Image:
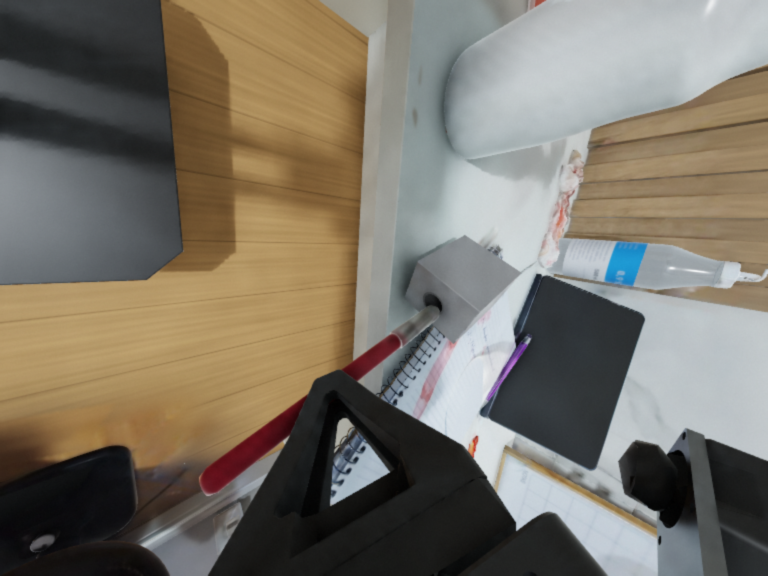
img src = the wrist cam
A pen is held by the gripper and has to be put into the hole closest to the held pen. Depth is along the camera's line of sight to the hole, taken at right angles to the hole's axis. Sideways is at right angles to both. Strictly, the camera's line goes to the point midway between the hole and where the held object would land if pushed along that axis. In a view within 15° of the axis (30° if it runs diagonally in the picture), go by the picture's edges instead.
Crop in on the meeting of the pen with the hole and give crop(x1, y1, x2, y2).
crop(370, 280, 470, 380)
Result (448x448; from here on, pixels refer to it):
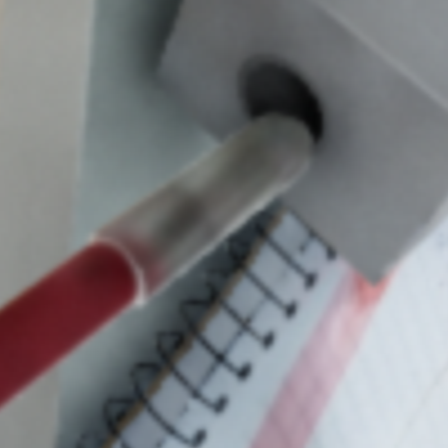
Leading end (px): [298, 131]
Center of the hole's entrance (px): [282, 106]
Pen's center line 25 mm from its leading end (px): [193, 211]
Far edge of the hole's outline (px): [258, 125]
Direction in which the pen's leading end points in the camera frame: [0.74, -0.42, 0.53]
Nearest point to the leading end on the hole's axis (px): [279, 108]
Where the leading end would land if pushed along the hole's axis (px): [300, 129]
